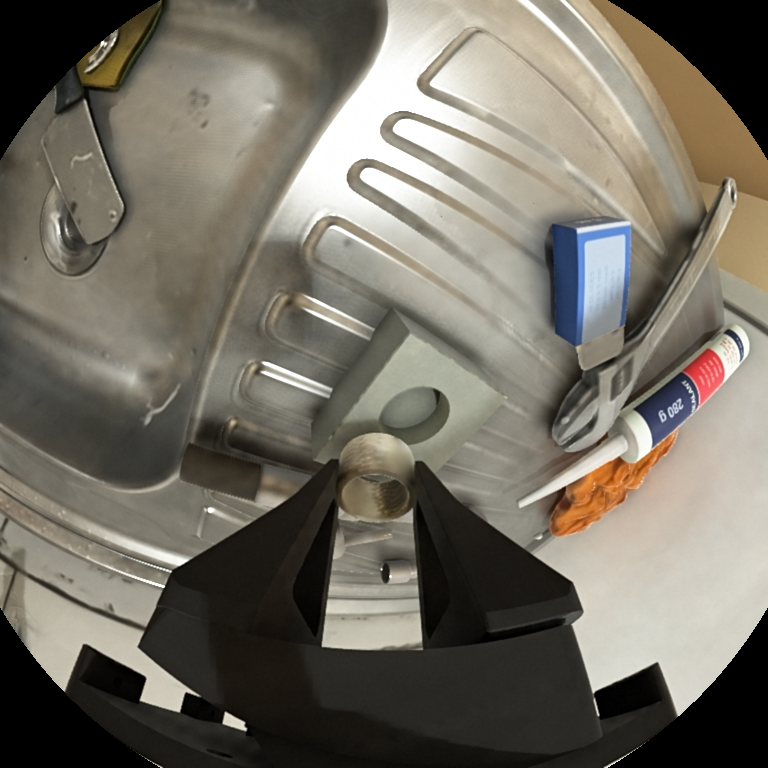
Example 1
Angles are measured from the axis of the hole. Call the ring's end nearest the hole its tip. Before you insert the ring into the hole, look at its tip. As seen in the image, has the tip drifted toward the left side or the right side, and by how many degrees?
The right side, 11 degrees
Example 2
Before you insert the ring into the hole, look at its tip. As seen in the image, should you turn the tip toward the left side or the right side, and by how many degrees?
The left side, 11 degrees
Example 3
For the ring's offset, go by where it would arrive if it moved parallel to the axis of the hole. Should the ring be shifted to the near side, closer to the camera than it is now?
Yes
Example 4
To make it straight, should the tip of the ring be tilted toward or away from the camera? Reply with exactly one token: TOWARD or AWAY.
TOWARD
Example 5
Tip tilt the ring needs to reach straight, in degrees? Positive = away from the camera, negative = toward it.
-9°
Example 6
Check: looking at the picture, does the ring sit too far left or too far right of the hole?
Too far left
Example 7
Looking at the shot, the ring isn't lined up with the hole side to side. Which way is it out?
Left
